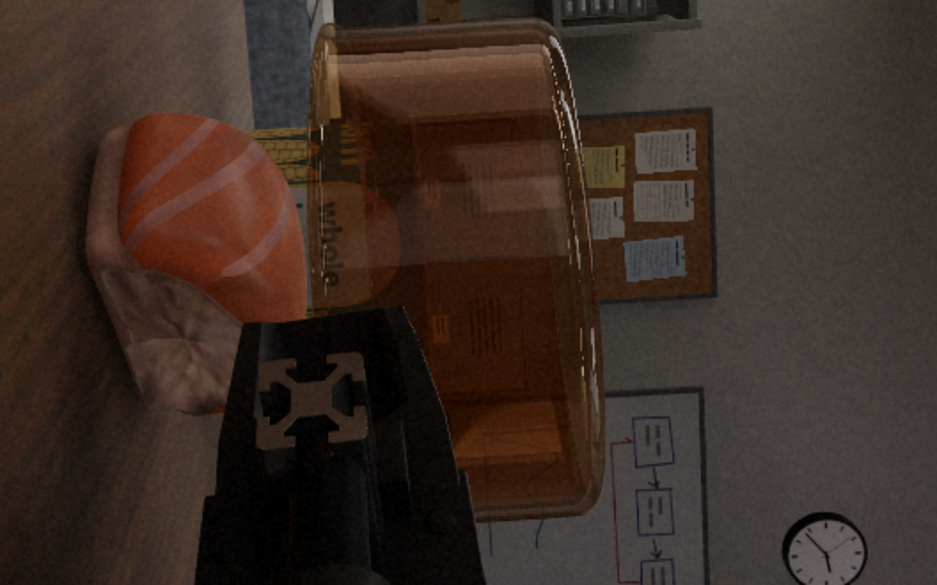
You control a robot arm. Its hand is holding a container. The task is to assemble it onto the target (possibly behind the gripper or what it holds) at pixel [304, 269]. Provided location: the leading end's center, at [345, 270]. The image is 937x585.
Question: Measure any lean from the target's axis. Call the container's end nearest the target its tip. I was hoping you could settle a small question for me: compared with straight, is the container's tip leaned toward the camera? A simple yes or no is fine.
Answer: No
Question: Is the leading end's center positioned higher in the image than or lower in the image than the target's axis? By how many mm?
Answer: Lower, 0.4 mm
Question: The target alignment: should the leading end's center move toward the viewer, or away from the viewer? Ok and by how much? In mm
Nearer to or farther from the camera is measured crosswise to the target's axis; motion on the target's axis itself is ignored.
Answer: Unclear from this view: probably between 5.0 mm toward and 15.0 mm away. A closer look or another angle would help.
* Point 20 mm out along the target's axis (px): [423, 262]
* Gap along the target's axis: 6.7 mm
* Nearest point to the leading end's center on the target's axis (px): [344, 267]
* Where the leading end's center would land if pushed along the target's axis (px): [305, 272]
